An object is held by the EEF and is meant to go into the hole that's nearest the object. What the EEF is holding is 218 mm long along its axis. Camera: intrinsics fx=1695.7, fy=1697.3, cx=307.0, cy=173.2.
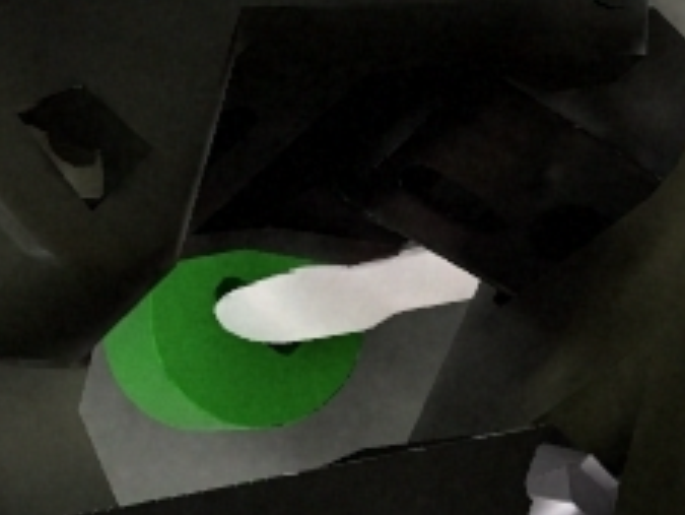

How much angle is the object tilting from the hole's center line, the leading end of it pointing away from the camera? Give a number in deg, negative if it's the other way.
0

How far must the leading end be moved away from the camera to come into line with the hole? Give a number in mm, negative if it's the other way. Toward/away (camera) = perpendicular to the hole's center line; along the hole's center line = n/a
7.5

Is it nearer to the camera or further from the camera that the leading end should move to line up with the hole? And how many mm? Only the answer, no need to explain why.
further, 7.5 mm

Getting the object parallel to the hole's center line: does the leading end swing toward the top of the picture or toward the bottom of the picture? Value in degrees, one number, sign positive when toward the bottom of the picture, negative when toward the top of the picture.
0
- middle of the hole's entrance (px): (259, 314)
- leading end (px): (227, 324)
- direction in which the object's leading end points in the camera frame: [-0.31, 0.16, 0.94]
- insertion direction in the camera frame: [-0.31, 0.16, 0.94]
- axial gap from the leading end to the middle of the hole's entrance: 2.2 mm
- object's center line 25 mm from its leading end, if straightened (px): (264, 314)
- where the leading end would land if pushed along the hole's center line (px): (224, 325)
